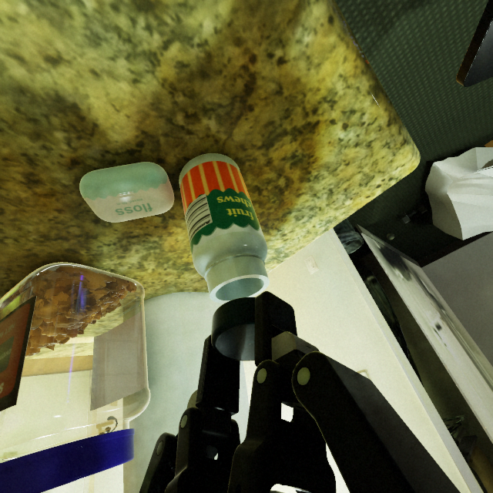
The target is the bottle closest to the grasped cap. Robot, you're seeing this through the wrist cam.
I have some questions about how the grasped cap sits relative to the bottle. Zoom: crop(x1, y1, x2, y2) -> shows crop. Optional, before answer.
crop(170, 220, 300, 350)
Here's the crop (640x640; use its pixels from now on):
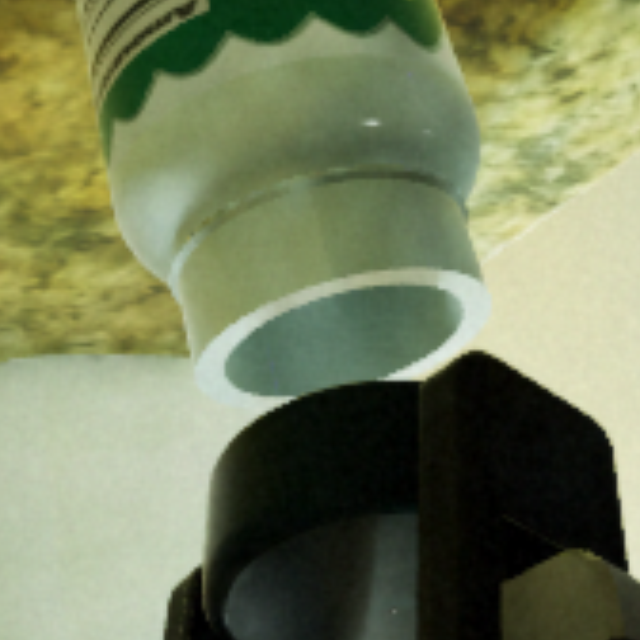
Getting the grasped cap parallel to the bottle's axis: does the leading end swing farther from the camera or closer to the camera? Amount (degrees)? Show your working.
If it were straight, the grasped cap would be seen about 74° from end-on
It's seen about 56° from end-on
Its back end leans 74 - 56 = 18° closer to the camera, so its leading end points farther from the camera
=> closer, 18°
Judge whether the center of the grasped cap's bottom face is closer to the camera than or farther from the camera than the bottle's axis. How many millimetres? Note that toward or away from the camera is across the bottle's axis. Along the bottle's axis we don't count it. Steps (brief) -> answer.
Leading end at (387, 492), bottle at (346, 345)
Gap along the axis ≈ 20.5 mm
Pushed straight on, it lands at (342, 331)
Its miss has a component of 15.3 px closer to the camera
Scale that way ≈ 3.21 px/mm
Offset = 15.3 / 3.21 = 4.8 mm
=> closer, 4.8 mm
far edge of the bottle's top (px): (361, 398)
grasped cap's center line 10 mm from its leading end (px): (391, 571)
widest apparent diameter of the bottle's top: 305 px
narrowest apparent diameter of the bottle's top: 119 px
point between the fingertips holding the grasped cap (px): (378, 495)
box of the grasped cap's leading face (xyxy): [209, 377, 564, 587]
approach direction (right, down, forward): [-0.26, -0.81, 0.53]
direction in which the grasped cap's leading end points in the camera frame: [-0.04, -0.64, 0.77]
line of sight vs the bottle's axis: 67°
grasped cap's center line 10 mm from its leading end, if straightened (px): (411, 579)
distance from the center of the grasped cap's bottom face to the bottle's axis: 4.8 mm
